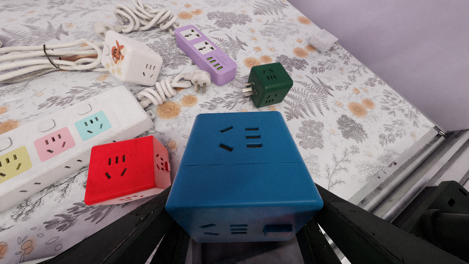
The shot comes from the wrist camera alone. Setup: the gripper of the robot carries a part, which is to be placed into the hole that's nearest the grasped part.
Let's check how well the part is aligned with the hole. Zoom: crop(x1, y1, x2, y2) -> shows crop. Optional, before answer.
crop(160, 44, 380, 264)
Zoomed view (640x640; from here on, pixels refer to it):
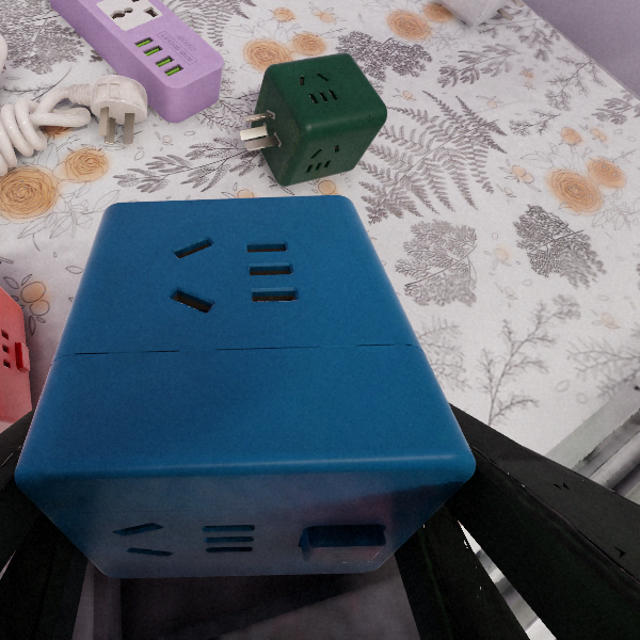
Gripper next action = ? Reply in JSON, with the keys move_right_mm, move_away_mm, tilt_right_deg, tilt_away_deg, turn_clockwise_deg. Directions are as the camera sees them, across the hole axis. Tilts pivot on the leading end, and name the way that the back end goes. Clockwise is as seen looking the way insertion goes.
{"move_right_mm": -3.5, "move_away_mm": -1.2, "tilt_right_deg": 0, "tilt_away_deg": 9, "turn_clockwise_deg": -13}
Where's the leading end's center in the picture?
(234, 441)
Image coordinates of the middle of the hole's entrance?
(222, 465)
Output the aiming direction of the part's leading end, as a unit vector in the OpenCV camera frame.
[0.03, 0.75, 0.66]
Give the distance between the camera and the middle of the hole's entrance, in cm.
12.8 cm
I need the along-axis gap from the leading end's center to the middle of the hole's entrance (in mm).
9.5
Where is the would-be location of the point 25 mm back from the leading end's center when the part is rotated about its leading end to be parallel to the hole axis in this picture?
(233, 378)
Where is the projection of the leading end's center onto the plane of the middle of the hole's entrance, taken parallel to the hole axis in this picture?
(234, 461)
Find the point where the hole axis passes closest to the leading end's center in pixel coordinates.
(221, 445)
